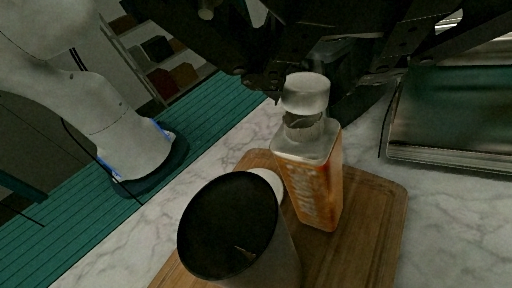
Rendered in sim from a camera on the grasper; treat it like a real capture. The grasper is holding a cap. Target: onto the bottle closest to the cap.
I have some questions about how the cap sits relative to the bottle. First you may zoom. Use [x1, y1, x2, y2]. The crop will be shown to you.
[260, 70, 360, 170]
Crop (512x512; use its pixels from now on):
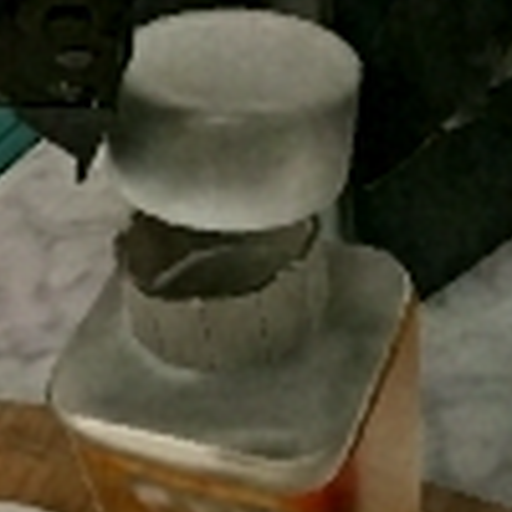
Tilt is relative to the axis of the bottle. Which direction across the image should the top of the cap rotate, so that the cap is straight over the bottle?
Left
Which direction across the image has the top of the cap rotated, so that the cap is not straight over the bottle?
Right
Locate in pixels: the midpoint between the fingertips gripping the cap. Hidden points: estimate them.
(221, 130)
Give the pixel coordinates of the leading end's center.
(223, 168)
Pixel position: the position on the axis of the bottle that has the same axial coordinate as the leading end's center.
(205, 195)
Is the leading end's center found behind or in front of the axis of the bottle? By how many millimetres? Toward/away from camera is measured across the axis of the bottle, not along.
Behind, 6.9 mm
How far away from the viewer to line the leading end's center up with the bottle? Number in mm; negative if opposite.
-6.9
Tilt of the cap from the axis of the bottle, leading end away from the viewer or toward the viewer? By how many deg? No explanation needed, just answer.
Toward, 3.3 degrees
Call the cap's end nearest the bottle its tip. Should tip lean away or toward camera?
away
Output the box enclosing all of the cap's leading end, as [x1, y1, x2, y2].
[104, 110, 345, 236]
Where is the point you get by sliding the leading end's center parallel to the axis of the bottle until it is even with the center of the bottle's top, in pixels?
(230, 205)
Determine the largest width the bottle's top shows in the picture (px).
209 px
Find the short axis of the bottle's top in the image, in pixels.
126 px
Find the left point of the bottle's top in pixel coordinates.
(112, 255)
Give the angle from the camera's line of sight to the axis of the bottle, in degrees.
51.6 degrees
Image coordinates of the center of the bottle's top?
(213, 233)
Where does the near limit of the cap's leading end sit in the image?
(239, 236)
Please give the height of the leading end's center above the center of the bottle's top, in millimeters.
8.6 mm
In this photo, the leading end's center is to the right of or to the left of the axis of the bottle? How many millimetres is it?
Right, 3.9 mm
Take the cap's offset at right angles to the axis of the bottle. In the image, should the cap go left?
Yes
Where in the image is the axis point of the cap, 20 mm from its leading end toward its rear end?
(234, 62)
